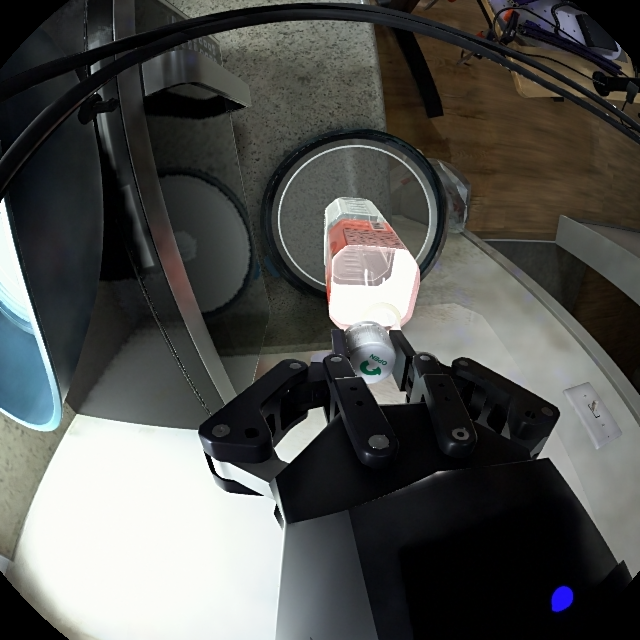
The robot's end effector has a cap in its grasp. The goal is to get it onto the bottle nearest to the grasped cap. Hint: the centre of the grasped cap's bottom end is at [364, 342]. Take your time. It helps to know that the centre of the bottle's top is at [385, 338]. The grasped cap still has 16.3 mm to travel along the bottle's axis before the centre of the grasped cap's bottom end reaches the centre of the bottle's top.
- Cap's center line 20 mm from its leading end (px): [369, 361]
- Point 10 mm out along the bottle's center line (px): [388, 348]
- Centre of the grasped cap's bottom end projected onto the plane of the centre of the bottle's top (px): [361, 326]
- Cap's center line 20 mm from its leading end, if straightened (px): [368, 364]
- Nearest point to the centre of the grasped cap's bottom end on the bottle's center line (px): [390, 354]

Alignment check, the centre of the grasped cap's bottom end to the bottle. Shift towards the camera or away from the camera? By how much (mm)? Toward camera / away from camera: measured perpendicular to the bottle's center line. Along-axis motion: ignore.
Away, 15 mm

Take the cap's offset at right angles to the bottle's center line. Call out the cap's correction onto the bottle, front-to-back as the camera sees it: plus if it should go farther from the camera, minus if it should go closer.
+15 mm

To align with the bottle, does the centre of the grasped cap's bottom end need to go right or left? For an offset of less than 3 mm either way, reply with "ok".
Right

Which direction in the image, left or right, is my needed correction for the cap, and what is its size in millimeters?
Right, 14 mm

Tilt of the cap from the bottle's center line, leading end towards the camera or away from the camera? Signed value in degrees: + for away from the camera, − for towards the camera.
+6

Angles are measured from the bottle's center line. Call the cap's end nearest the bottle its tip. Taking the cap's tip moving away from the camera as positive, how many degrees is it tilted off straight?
6°

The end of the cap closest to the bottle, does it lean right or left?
It leans left.

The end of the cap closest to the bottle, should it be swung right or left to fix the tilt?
It should be swung right.
